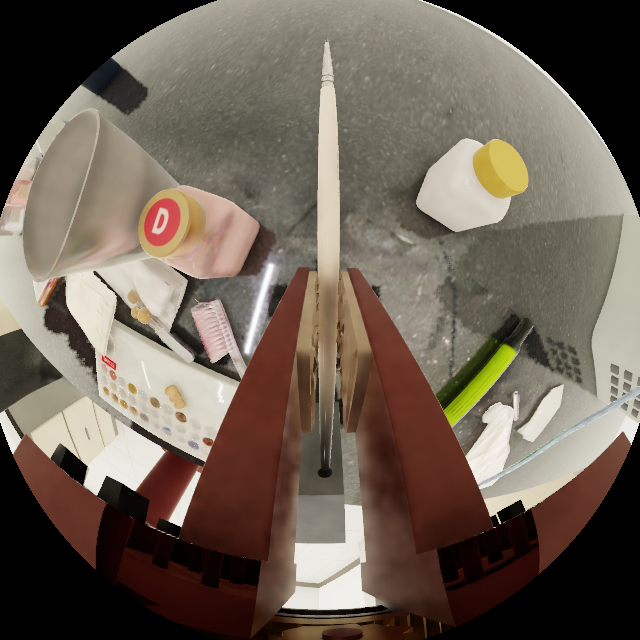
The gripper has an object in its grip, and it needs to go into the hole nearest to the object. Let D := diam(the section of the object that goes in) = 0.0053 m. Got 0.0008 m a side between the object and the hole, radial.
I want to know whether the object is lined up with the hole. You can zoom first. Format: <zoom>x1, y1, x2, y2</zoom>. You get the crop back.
<zoom>280, 410, 380, 510</zoom>
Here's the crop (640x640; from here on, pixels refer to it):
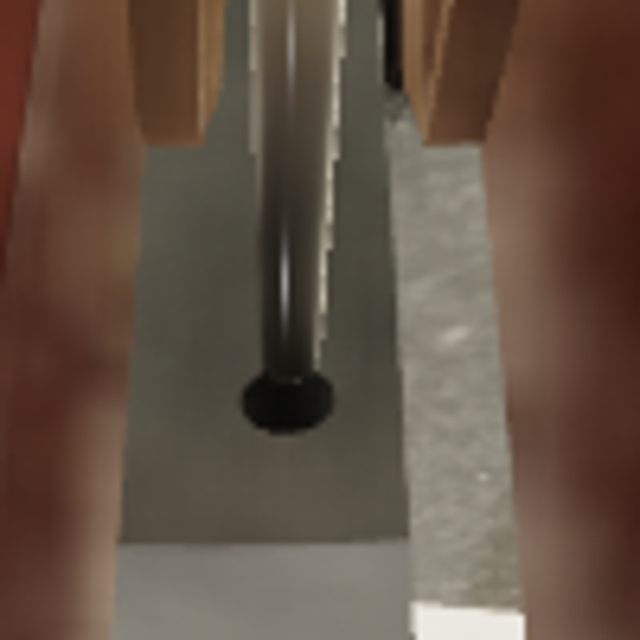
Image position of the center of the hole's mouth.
(287, 399)
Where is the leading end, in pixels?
(289, 372)
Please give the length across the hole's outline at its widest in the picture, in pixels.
96 px
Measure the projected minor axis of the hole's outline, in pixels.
67 px
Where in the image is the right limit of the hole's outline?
(335, 394)
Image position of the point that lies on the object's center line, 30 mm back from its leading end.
(296, 54)
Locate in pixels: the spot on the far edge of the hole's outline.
(283, 366)
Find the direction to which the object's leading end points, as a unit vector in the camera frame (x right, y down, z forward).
[0.00, 0.97, 0.25]
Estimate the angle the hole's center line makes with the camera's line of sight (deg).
41 degrees
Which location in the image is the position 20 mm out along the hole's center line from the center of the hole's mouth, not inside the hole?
(265, 207)
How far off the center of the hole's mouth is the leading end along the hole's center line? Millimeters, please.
4.7 mm
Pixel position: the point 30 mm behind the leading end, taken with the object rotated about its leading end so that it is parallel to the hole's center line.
(252, 42)
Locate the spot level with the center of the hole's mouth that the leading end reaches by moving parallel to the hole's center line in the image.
(293, 413)
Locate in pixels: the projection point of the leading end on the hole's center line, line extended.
(282, 359)
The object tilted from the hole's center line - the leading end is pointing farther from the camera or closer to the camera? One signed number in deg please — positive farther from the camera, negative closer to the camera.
3
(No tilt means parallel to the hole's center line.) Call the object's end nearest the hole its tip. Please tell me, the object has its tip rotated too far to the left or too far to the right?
Too far to the left.
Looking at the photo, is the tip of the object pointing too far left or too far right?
It's pointing too far left.
